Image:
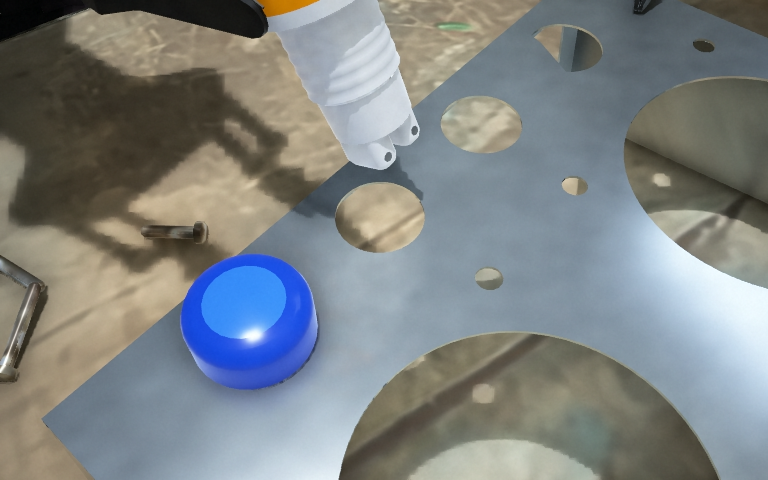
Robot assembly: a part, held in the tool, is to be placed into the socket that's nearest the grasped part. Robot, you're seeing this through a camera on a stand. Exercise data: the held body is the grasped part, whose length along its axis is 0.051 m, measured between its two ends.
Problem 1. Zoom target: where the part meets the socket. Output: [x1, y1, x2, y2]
[210, 0, 620, 410]
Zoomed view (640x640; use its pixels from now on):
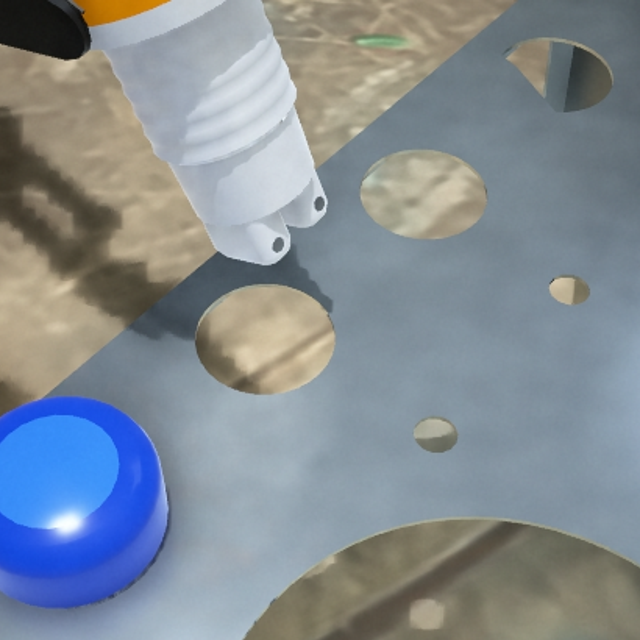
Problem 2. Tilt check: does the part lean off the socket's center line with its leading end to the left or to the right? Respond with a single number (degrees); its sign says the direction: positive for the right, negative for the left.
19.6
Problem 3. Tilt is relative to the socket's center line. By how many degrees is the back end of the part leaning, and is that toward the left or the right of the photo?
19.6°, toward the left.
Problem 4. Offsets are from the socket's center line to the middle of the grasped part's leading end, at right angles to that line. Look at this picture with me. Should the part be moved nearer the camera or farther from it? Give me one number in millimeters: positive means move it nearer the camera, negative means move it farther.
+4 mm
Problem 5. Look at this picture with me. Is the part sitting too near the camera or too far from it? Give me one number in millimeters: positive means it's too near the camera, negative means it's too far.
-4 mm
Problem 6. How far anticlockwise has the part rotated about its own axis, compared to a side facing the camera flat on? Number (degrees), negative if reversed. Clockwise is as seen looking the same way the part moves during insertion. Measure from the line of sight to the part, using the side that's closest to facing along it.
35.9
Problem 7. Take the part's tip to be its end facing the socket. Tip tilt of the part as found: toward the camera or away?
As found, the tip is tilted 14.1° toward the camera.
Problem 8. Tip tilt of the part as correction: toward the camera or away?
As correction, the tip should be tilted 14.1° away from the camera.
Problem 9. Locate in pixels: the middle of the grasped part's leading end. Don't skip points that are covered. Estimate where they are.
(276, 236)
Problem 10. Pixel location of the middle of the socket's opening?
(265, 337)
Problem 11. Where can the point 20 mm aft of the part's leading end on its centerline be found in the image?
(222, 115)
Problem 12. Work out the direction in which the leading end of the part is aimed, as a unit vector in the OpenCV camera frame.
[0.36, 0.71, 0.60]
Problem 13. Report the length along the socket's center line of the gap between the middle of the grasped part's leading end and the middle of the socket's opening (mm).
18
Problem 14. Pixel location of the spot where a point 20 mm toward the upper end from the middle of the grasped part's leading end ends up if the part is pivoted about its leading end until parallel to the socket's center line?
(274, 127)
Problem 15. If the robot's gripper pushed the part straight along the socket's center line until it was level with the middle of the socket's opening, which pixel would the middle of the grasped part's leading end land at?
(278, 317)
